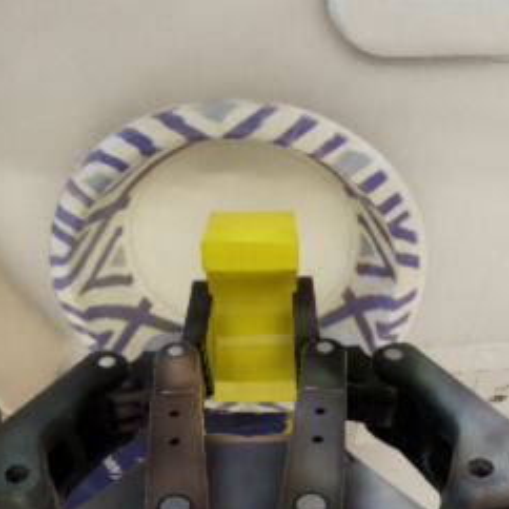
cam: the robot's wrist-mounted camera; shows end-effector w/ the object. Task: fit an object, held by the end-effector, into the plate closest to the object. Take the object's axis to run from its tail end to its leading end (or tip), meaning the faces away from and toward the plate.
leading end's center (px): (254, 289)
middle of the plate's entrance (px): (235, 294)
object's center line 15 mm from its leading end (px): (253, 308)
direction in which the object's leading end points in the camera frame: [0.08, -0.23, 0.97]
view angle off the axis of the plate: 37.0°
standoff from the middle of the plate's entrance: 0.0105 m
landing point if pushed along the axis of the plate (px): (255, 272)
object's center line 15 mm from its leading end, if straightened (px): (254, 315)

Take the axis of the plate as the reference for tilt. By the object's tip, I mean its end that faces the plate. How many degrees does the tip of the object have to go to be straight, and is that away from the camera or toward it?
10.4°, toward the camera

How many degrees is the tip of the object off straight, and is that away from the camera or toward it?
10.4°, away from the camera

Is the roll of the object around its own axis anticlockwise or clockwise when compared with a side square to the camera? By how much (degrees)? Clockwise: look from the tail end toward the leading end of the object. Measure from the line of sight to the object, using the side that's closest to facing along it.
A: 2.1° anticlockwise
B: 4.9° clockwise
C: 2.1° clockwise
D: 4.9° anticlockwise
D

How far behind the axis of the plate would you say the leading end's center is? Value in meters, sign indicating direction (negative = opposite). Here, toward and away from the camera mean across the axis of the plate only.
-0.0106

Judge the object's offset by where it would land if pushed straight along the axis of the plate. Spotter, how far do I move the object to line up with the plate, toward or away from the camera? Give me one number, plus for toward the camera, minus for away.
-10.6 mm
